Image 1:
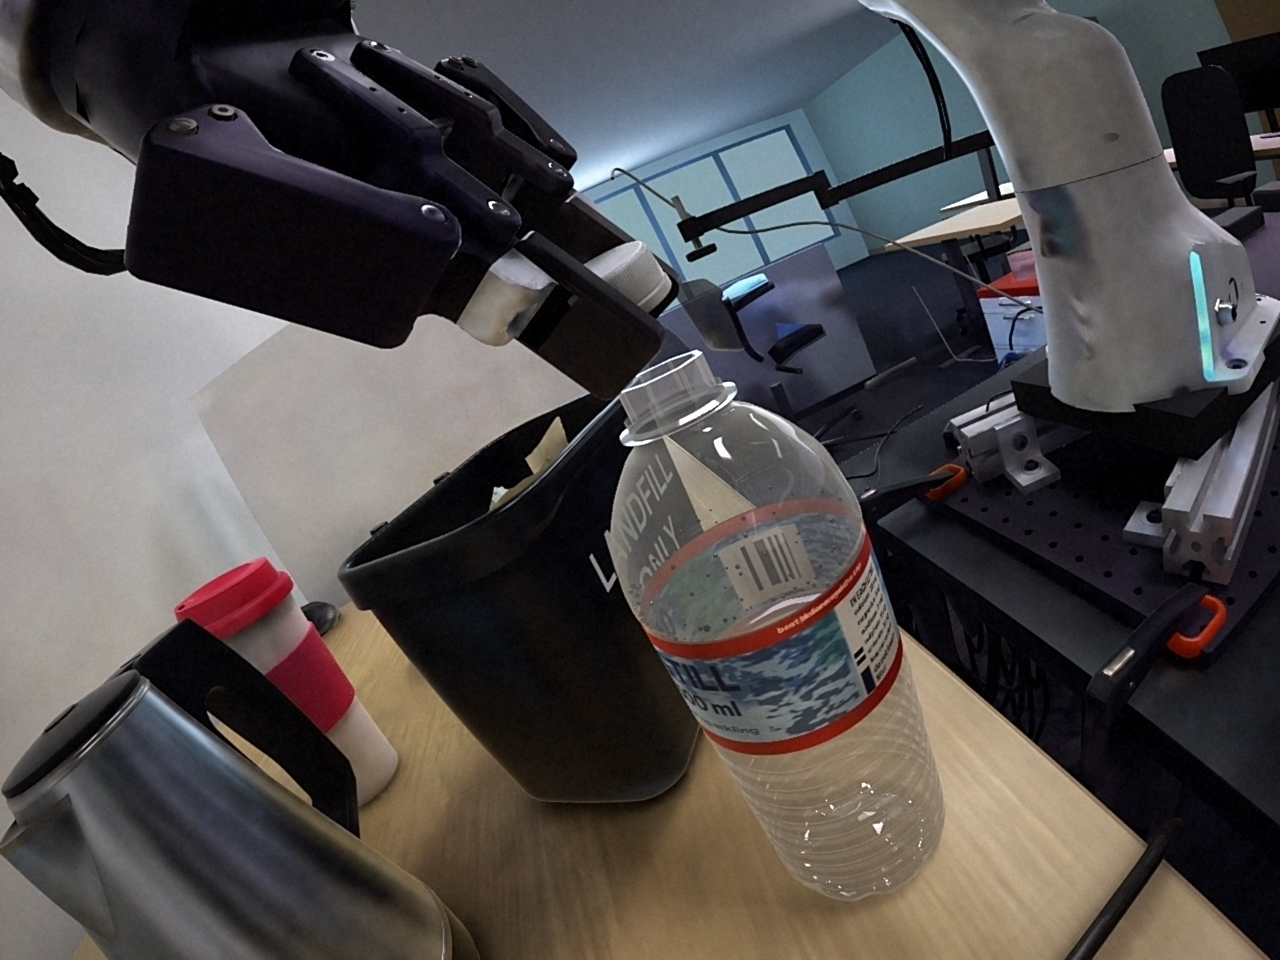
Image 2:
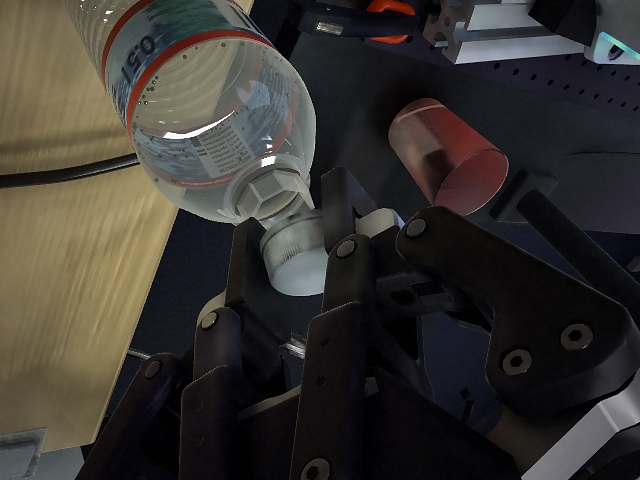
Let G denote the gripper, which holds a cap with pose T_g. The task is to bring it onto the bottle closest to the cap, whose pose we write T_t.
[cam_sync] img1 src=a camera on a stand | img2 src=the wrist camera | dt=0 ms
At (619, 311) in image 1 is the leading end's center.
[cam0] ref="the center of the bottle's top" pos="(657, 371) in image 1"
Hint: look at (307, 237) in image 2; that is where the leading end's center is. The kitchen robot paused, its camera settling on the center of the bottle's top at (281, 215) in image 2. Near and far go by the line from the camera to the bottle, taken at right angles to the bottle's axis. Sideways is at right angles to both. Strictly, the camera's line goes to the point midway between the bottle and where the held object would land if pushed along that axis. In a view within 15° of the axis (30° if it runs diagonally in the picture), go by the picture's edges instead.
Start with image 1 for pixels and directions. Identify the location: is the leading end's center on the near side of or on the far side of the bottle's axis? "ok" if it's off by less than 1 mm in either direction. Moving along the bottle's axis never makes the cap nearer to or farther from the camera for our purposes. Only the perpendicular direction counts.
far side
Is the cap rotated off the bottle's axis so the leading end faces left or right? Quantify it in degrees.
right, 5°
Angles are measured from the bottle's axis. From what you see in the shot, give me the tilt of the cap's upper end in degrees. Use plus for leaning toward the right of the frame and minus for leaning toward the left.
-5°
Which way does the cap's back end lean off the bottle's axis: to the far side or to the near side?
near side
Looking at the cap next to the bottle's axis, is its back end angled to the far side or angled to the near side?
near side
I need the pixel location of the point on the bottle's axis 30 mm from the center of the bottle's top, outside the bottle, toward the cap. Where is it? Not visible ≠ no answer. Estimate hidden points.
(601, 257)
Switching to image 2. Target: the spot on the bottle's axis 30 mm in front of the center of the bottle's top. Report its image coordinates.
(324, 282)
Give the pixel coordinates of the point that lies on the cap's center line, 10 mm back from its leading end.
(315, 266)
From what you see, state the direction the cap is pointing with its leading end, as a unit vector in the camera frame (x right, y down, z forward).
[-0.24, -0.82, 0.52]
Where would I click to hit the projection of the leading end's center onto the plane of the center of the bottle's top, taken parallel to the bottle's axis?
(284, 202)
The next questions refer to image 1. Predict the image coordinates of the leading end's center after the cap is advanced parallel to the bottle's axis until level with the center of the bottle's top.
(649, 372)
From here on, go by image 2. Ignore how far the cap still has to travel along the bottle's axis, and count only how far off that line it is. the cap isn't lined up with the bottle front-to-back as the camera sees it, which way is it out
forward, toward the camera
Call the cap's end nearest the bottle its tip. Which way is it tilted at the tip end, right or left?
right
